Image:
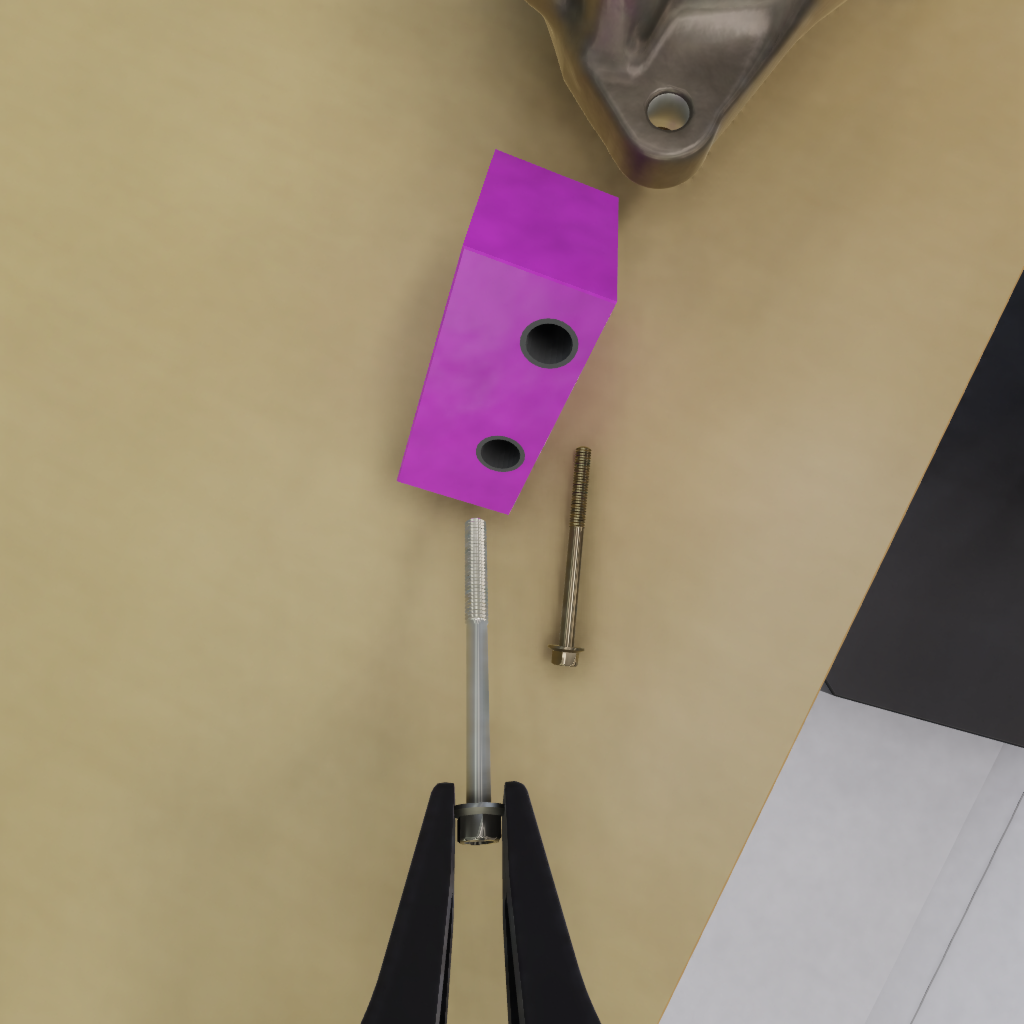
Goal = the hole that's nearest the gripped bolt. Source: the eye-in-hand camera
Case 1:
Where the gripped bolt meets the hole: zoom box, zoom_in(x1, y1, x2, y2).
zoom_in(310, 340, 620, 650)
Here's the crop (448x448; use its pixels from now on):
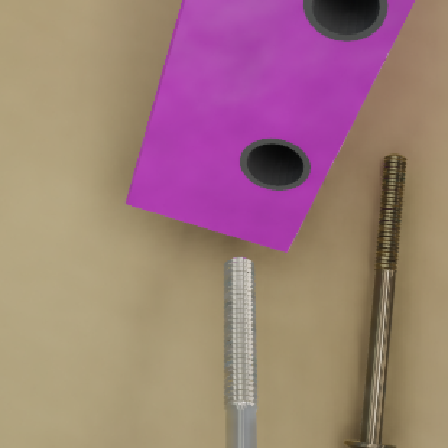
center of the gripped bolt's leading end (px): x=239, y=262
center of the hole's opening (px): x=275, y=165
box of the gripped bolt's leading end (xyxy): [223, 253, 254, 270]
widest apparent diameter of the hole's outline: 58 px
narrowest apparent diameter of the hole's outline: 42 px
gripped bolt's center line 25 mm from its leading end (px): x=241, y=414
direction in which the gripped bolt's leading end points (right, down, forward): [-0.04, -0.83, 0.55]
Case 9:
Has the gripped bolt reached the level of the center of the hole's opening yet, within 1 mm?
no
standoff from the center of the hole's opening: 0.018 m
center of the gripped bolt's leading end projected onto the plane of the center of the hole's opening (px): x=255, y=181
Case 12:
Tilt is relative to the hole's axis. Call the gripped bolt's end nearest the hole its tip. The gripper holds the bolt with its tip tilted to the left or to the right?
The tip is tilted to the left.
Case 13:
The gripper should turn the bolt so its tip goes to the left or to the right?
So the tip goes to the right.
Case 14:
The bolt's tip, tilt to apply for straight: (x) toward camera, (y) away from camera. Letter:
y
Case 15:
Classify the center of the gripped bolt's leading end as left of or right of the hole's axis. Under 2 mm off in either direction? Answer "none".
left
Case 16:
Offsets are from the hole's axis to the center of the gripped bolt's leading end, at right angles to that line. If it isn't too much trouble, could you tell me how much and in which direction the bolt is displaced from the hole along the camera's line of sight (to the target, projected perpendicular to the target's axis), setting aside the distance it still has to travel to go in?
5 mm away from the camera
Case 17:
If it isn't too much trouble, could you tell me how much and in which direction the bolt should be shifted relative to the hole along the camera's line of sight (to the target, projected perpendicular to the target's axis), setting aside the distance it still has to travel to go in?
5 mm toward the camera
